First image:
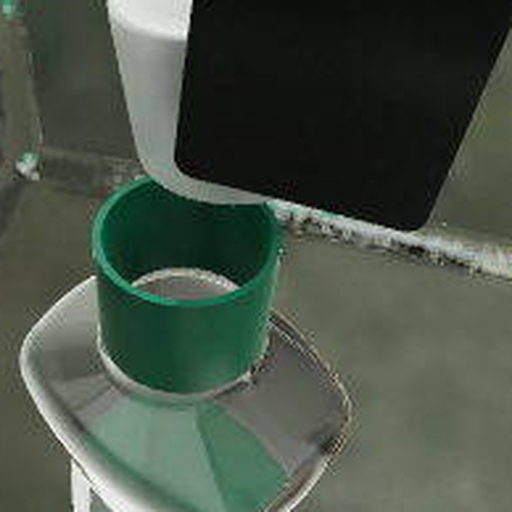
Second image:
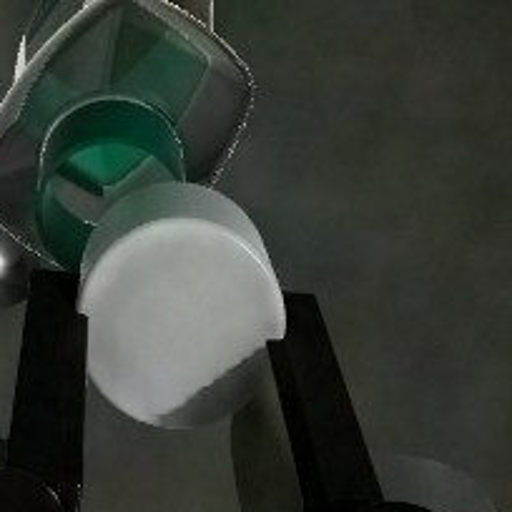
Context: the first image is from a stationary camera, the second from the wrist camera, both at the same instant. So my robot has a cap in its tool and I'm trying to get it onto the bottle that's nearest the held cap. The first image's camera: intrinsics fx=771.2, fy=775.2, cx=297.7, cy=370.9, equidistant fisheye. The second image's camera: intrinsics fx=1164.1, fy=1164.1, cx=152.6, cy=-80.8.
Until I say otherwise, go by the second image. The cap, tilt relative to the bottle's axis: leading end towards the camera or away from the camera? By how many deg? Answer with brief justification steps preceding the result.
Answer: Leading end at [174, 275]
10 mm back along its center line: [177, 301]
If it were straight, that would be at [179, 315]
The difference has a component of 13.6 px towards the camera
At about 8.09 px/mm, that's 13.6 / 8.09 = 1.7 mm
Its back end leans asin(1.7 / 10) = 10° that way, so its leading end points away from the camera
Answer: 10° away

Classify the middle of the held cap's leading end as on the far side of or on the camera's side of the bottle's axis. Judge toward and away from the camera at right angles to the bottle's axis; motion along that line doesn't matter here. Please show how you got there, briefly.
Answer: The second image: leading end at [174, 275], bottle at [112, 210]
The first image: leading end at [247, 129], bottle at [187, 232]
Let g be the gap along the axis, d the offset away from the second image's camera, and s the offset to the right in the second image
s ≈ 7.5 mm
In the second image it looks 7.8 mm out along the axis: 0.39 g + 0.92 d - 0.06 s = 7.8
In the first image it looks 11.1 mm out along the axis: 0.7 g - 0.03 d + 0.71 s = 11.1
Solving: g = 8.5 mm, d = 5.4 mm
Answer: far side

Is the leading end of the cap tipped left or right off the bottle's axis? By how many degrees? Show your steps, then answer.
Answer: Leading end at [174, 275]
10 mm back along its center line: [177, 301]
If it were straight, that would be at [179, 315]
The difference has a component of 0.8 px left
At about 8.65 px/mm, that's 0.8 / 8.65 = 0.1 mm
Its back end leans asin(0.1 / 10) = 1° that way, so its leading end points right
Answer: 1° right

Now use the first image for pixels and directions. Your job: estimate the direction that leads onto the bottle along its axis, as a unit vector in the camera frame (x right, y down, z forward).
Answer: [-0.14, 0.57, 0.81]

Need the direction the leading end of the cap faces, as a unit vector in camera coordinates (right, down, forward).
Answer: [0.03, 0.56, 0.83]

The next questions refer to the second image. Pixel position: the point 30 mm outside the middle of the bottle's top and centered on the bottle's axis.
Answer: [111, 326]

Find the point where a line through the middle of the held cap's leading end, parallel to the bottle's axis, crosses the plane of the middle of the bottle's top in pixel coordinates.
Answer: [171, 246]

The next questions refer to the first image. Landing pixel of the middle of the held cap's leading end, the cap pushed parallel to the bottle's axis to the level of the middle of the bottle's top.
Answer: [240, 189]

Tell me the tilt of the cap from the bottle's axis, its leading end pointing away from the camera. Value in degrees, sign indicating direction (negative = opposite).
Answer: 0

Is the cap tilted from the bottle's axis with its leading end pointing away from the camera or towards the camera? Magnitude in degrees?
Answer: 0°
